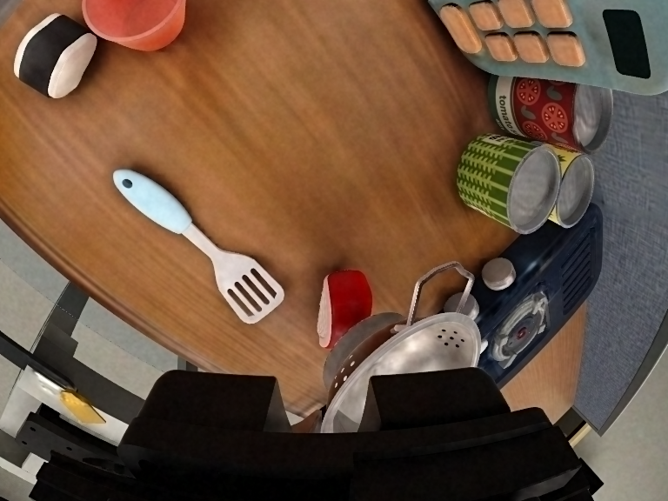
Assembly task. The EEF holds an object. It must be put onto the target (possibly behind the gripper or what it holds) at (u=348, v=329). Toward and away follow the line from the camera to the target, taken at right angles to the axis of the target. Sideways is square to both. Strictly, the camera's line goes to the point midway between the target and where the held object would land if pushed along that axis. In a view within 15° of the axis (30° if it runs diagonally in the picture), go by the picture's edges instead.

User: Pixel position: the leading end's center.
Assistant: (370, 357)

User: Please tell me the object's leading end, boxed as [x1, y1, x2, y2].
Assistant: [322, 311, 412, 397]

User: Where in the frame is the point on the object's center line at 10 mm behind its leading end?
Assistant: (380, 368)

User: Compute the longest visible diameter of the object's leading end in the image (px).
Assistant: 106 px

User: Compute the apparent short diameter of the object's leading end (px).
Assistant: 65 px

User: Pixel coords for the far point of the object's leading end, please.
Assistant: (385, 382)

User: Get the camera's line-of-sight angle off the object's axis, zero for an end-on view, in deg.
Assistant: 52°

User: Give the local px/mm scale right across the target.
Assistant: 1.6

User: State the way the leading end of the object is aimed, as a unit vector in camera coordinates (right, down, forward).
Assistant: [-0.46, -0.33, 0.82]

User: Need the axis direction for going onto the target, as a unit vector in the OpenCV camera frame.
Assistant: [-0.33, -0.43, 0.84]

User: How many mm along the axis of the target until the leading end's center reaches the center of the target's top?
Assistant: 28 mm

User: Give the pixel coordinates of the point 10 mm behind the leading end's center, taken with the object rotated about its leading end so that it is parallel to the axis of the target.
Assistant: (377, 370)

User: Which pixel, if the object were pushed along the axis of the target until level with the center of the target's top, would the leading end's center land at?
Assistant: (351, 327)

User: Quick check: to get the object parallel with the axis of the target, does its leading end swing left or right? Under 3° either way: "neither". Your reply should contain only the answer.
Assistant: right

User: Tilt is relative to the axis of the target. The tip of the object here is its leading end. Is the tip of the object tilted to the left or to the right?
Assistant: The tip is tilted to the left.

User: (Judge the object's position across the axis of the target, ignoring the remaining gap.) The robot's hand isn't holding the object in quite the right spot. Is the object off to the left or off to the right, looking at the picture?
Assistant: It's off to the right.

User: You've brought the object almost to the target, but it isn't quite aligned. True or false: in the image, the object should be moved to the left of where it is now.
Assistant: True

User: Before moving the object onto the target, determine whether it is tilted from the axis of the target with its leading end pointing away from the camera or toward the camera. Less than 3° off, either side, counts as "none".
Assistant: none
